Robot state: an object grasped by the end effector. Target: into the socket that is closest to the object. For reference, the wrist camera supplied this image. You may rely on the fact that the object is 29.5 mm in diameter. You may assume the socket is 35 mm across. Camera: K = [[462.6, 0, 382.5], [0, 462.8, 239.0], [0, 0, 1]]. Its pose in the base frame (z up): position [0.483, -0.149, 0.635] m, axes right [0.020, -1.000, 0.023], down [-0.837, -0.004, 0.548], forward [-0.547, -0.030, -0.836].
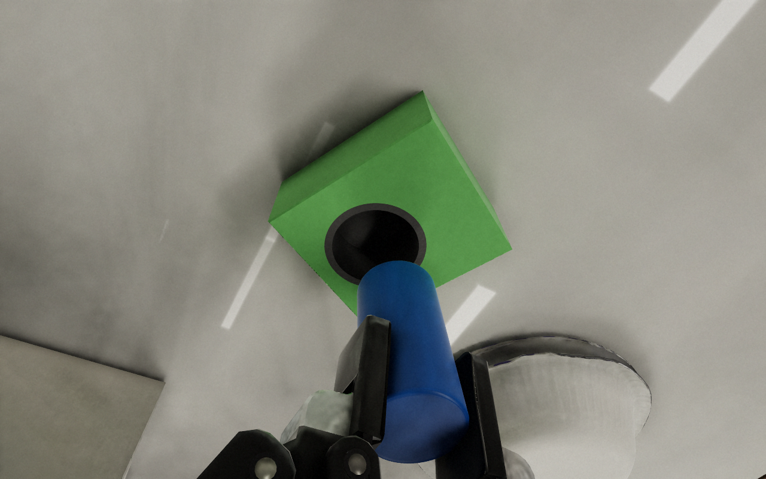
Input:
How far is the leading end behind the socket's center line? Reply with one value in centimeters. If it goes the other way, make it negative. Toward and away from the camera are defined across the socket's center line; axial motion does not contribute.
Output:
0.8
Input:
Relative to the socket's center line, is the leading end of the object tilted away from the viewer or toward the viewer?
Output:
away
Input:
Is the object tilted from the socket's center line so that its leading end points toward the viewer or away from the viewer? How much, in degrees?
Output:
away, 3°
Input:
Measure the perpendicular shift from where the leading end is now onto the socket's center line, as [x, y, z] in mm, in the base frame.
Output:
[7.1, 7.7, 0.0]
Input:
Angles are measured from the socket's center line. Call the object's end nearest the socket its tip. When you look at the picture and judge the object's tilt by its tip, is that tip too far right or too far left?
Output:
The tip is too far left.
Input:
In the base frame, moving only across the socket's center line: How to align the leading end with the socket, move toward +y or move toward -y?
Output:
+y
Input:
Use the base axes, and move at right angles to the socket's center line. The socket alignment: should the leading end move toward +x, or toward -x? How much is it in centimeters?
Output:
+x, 0.7 cm
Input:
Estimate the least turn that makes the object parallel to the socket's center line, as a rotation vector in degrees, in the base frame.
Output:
[-2, -4, 0]
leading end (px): (396, 292)
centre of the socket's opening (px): (375, 247)
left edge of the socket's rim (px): (332, 249)
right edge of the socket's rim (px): (418, 245)
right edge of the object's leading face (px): (435, 289)
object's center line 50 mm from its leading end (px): (410, 397)
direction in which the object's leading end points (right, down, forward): [-0.05, -0.50, 0.87]
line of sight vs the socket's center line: 34°
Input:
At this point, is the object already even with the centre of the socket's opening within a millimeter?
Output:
no
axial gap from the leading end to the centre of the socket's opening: 1.9 cm
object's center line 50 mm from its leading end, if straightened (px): (404, 404)
